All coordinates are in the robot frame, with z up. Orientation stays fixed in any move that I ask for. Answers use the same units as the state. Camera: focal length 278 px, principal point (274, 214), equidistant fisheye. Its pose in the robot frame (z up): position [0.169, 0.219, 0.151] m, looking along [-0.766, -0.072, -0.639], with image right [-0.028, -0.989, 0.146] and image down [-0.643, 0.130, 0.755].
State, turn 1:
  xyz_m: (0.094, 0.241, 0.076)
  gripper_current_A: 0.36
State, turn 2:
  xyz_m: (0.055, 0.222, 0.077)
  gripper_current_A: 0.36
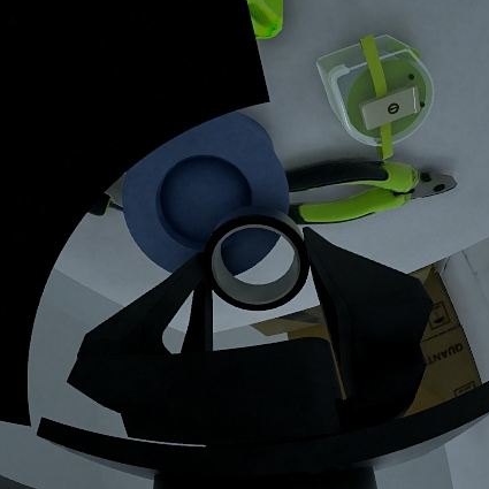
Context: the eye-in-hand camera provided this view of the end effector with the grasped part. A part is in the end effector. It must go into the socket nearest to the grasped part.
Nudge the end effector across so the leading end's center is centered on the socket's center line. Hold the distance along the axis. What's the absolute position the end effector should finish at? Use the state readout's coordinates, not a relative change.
(0.080, 0.246, 0.063)
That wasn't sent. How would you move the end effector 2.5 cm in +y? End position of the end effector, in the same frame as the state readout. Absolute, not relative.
(0.055, 0.247, 0.077)
